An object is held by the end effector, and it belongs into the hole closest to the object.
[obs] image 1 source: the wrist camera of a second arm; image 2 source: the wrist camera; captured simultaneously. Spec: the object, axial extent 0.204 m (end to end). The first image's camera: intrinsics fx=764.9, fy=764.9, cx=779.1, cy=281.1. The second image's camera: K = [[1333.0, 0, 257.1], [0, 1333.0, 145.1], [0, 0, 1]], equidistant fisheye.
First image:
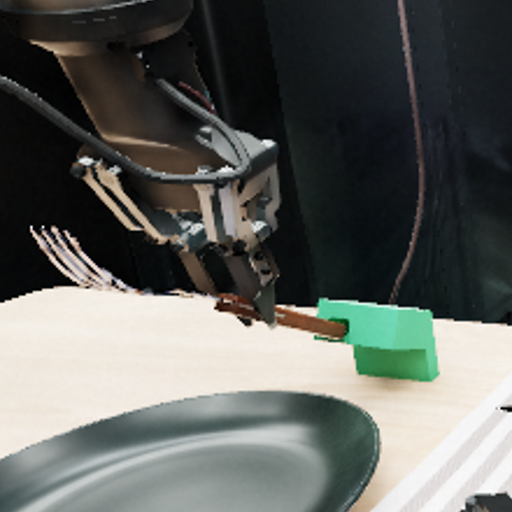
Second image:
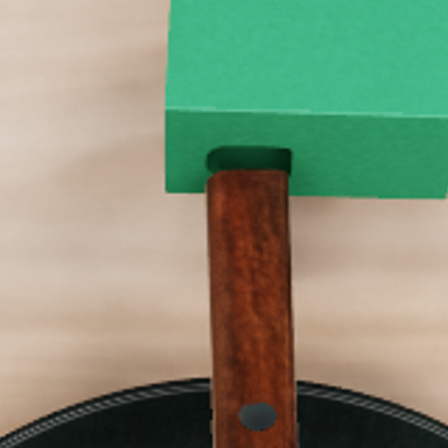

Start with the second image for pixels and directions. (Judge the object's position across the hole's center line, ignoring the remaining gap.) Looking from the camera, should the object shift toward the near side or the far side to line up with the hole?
Near side
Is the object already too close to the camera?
No
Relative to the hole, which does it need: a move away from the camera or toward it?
toward
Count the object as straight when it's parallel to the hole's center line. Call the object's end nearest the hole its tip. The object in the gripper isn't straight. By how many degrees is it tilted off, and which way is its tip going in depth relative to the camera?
9°, tip away from the camera
